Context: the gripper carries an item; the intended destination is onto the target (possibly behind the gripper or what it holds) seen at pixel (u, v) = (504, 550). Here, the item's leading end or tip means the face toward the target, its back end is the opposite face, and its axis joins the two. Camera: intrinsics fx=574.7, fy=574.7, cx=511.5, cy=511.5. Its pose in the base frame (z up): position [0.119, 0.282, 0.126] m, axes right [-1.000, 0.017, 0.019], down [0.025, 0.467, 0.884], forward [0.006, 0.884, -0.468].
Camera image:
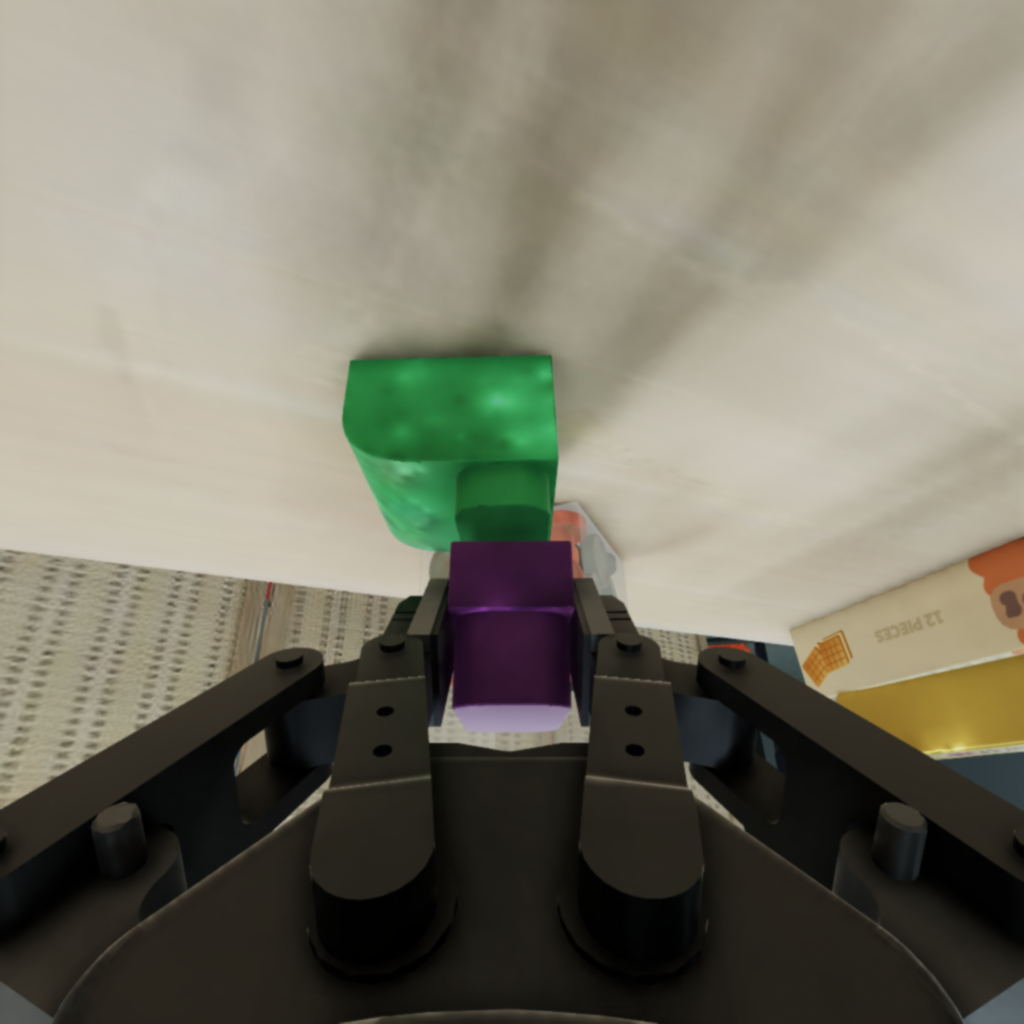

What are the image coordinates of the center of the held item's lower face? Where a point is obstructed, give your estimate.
(511, 582)
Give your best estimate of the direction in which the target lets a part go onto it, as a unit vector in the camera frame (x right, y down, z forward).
[-0.02, -0.88, 0.47]
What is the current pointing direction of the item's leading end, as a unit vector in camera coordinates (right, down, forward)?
[-0.01, -0.89, 0.45]
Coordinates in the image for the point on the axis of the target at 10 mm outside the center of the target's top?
(505, 579)
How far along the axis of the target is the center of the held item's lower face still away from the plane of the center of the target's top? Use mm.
12 mm
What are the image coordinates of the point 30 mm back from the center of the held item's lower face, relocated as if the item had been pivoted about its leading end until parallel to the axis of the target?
(513, 685)
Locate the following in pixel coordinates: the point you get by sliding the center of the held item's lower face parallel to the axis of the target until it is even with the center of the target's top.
(510, 546)
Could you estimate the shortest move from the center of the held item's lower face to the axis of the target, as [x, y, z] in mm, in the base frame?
[1.9, 2.9, 0.0]
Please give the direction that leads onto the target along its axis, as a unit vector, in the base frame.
[0.00, 0.00, -1.00]
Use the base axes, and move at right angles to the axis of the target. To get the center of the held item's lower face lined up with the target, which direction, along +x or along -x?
+x
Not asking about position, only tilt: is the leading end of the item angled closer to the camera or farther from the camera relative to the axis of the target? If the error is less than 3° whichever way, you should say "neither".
neither
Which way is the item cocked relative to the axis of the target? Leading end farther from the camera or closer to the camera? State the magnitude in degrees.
closer, 1°
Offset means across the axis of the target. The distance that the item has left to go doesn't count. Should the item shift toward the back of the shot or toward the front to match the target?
Toward the back
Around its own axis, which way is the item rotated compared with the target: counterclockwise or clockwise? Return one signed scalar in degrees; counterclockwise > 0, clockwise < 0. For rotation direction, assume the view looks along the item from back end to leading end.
-1
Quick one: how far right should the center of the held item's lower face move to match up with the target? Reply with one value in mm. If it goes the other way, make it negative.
-2
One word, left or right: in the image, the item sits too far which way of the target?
right
